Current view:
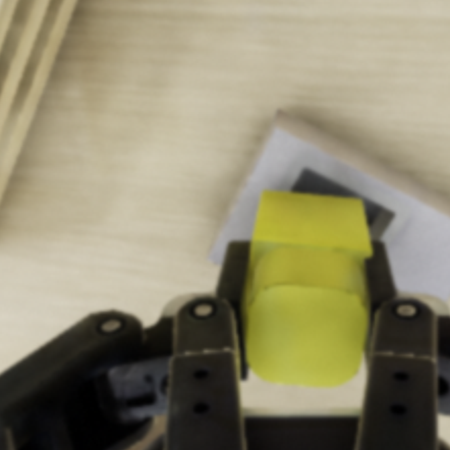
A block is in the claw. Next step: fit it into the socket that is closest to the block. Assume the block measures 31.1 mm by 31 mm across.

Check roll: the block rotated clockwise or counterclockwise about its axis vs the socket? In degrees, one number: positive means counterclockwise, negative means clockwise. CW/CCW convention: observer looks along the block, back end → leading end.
22
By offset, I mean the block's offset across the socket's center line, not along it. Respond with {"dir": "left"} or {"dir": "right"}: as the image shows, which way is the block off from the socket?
{"dir": "left"}
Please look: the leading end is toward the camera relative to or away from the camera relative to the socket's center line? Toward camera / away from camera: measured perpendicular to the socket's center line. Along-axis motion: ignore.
Away
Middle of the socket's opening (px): (325, 232)
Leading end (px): (307, 240)
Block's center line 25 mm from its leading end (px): (306, 276)
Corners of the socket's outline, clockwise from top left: (304, 166), (396, 213), (345, 293), (256, 251)
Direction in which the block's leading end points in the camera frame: [0.01, -0.44, 0.90]
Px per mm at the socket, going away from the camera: 2.9
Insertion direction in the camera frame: [0.01, -0.47, 0.88]
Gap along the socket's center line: 1 mm
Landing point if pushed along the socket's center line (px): (307, 238)
